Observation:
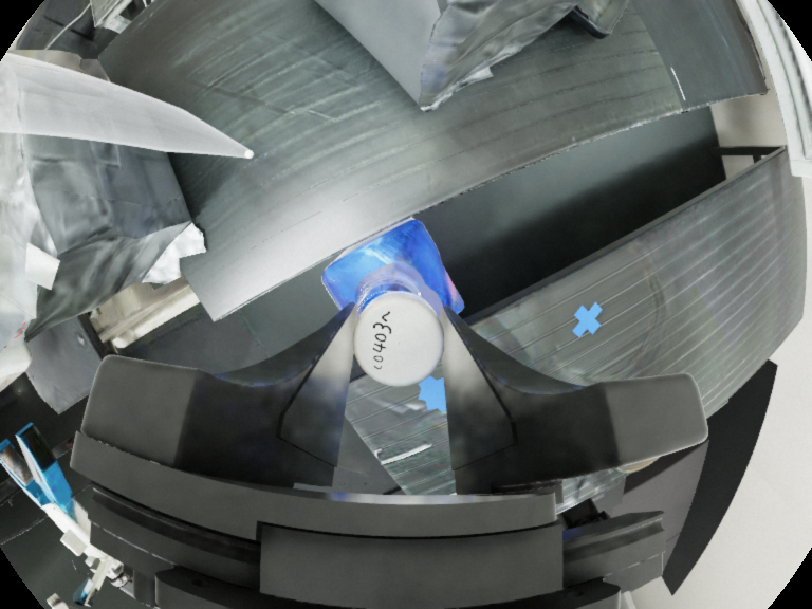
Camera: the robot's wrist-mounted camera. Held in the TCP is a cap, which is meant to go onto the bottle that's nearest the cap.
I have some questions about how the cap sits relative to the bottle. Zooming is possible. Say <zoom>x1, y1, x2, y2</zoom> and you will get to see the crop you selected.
<zoom>340, 240, 500, 400</zoom>
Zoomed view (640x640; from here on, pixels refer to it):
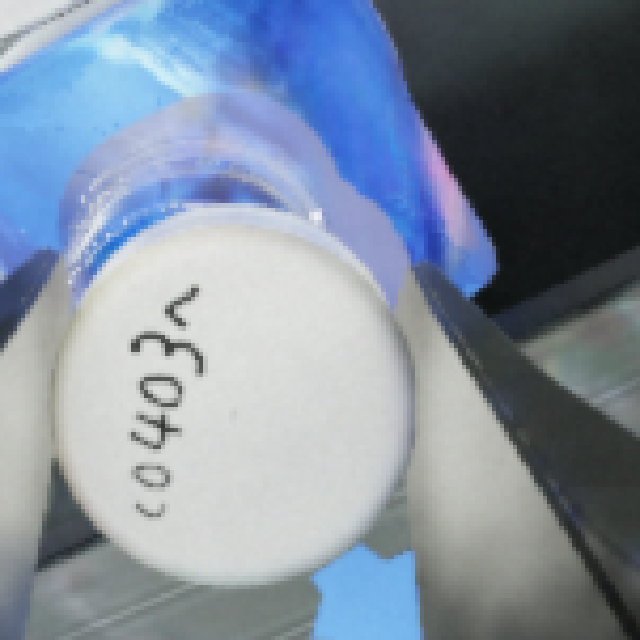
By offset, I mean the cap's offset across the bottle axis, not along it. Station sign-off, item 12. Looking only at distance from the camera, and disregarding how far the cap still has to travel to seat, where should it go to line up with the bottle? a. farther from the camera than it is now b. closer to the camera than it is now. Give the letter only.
b
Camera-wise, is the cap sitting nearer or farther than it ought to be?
farther
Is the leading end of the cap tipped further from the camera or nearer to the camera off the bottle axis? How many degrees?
13° further
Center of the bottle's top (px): (186, 327)
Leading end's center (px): (233, 370)
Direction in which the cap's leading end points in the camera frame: [-0.02, -0.09, 1.00]
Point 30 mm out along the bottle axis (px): (178, 429)
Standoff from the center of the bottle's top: 6 mm
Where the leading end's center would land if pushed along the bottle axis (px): (233, 353)
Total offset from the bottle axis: 7 mm
